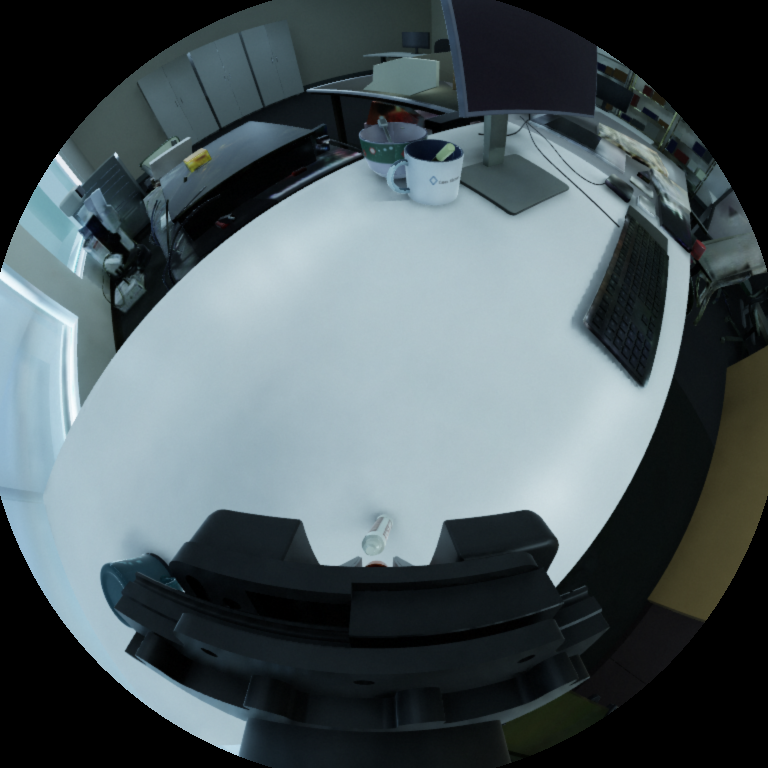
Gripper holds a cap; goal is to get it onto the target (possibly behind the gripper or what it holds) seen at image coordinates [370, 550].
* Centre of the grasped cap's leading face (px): [377, 571]
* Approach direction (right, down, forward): [0.06, 0.30, 0.95]
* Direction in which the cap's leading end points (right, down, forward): [0.04, 0.43, 0.90]
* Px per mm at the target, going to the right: 1.5
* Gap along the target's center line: 29.2 mm
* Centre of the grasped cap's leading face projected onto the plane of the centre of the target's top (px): [381, 557]
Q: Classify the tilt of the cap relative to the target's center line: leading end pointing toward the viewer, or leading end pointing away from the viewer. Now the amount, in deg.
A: Can't tell exactly from this view: probably between 3 degrees toward and 33 degrees away. I'd look again from closer, or from another side.
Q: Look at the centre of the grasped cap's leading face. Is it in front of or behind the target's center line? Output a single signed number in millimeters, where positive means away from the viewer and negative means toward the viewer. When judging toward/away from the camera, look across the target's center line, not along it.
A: 2.3
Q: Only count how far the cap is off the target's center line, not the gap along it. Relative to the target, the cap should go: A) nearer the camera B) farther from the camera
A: A
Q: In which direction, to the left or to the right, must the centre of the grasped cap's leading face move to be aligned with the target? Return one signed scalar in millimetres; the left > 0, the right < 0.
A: 8.5
